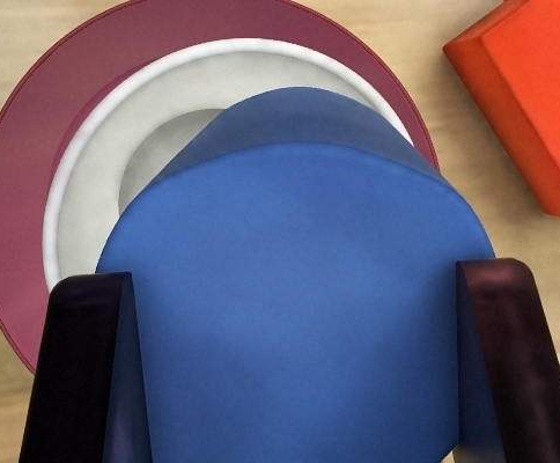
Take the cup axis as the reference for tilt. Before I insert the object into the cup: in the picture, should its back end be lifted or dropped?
Lifted
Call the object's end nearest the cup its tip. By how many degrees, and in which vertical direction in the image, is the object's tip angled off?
7.0° up
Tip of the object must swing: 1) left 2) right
1
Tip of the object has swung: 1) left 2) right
2
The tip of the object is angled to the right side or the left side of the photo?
It is angled to the right side.
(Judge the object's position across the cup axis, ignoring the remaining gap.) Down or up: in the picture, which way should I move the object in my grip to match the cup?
down
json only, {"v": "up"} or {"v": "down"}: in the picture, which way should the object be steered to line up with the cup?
{"v": "down"}
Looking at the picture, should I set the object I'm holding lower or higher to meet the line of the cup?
lower
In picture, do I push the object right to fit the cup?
No
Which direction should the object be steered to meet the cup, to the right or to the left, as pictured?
It should be steered to the left.
